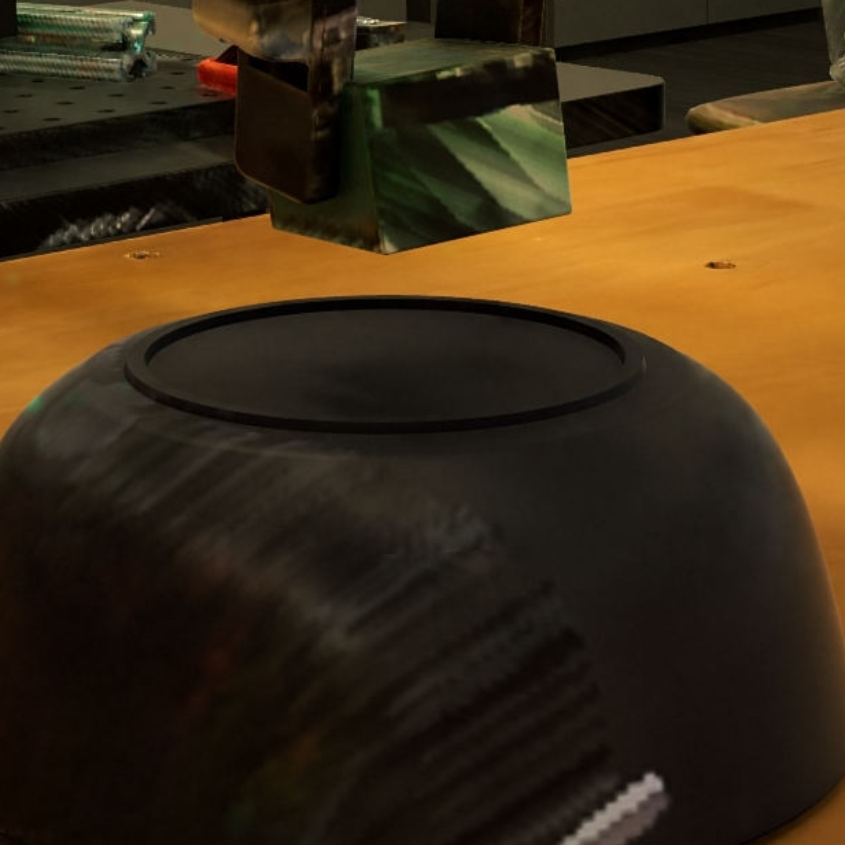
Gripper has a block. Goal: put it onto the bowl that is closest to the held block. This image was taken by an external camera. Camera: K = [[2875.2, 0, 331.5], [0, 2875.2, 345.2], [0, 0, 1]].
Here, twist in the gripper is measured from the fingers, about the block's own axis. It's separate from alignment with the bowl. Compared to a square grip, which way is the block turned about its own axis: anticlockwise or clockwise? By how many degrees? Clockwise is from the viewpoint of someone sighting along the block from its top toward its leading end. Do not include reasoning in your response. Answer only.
11° clockwise
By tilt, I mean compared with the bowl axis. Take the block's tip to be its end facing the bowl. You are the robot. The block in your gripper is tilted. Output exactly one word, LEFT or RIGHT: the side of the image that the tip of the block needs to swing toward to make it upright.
LEFT
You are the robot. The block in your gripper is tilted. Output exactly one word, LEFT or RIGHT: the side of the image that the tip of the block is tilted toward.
RIGHT
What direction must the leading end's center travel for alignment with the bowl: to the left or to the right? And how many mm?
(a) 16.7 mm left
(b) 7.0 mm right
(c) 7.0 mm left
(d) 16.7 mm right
c
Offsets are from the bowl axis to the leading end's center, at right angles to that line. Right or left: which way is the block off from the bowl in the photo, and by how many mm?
Right, 7.0 mm
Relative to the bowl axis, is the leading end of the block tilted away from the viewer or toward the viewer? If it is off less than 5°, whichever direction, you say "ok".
ok
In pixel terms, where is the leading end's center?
(419, 222)
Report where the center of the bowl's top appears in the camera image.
(380, 364)
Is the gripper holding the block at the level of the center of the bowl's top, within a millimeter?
no
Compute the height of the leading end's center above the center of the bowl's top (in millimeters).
25.4
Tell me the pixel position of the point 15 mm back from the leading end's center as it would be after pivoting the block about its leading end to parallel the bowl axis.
(419, 136)
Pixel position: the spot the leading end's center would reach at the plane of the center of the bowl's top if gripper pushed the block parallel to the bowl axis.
(420, 365)
